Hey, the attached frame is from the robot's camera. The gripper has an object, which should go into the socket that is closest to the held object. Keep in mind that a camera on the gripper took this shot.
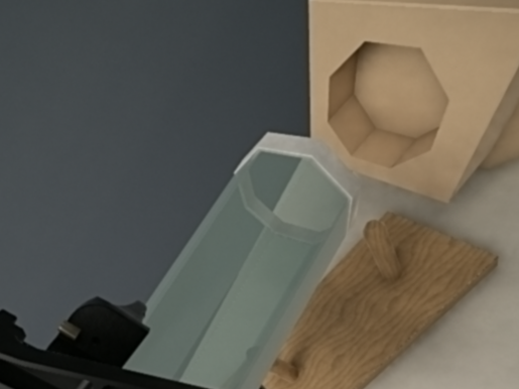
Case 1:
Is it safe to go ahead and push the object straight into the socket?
Not yet. Tilt the object's back end 9° left and 5° away from the camera, pivoting on its leading end. Move the object 6 mm right and 1 mm toward the camera. Then guide it straight in.

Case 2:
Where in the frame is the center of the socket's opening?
(378, 112)

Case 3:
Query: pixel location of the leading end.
(298, 189)

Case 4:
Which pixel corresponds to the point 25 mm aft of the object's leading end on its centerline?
(280, 219)

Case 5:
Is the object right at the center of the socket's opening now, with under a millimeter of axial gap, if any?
No

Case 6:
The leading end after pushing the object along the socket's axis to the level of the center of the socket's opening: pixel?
(372, 108)

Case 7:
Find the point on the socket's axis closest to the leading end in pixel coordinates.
(305, 195)

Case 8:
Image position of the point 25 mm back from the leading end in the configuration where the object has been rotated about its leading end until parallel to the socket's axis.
(274, 216)

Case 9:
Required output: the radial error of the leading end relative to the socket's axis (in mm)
6 mm
